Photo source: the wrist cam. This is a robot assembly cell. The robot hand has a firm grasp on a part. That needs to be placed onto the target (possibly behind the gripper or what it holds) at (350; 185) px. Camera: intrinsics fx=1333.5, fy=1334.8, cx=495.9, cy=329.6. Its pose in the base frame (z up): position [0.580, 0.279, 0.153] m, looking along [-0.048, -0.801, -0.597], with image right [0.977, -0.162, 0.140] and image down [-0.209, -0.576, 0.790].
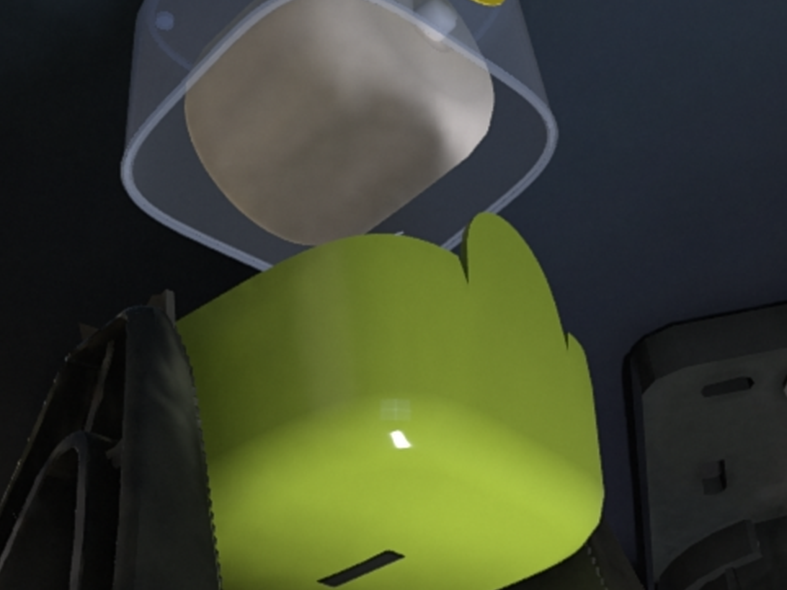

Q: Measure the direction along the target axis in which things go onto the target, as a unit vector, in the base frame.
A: [0.00, 0.00, -1.00]
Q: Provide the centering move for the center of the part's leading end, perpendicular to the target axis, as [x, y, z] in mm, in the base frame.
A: [1.5, -7.0, 0.0]
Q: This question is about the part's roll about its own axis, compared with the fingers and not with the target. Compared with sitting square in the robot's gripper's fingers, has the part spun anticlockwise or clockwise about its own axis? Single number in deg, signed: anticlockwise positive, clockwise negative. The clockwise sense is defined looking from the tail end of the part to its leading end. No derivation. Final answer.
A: -10
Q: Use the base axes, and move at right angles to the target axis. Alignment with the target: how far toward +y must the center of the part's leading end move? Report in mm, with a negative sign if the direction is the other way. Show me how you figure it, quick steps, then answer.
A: Move to the right ≈ 2.9 mm, along [0.98, -0.19, 0.00]
Move further from the camera ≈ 6.6 mm, along [-0.19, -0.98, 0.00]
y: 2.9 × -0.19 + 6.6 × -0.98 = -7.0 mm
Answer: -7.0
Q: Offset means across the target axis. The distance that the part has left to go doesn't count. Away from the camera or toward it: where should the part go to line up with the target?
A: Away from it
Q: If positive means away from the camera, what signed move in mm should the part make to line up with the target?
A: +6.6 mm
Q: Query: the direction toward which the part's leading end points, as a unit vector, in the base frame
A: [0.02, 0.07, -1.00]
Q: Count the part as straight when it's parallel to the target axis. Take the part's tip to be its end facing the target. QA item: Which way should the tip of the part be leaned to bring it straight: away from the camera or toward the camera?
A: The tip should be leaned 4° away from the camera.
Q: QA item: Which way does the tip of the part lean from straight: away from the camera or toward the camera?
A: The tip leans 4° toward the camera.
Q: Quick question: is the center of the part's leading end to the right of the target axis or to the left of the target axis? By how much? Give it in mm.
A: Left, 2.9 mm
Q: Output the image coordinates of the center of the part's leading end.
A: (337, 311)
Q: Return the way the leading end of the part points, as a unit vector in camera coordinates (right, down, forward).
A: [-0.14, -0.83, 0.54]
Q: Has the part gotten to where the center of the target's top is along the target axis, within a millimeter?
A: No
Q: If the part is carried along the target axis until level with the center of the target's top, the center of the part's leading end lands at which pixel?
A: (323, 149)
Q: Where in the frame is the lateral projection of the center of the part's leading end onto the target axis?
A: (366, 344)
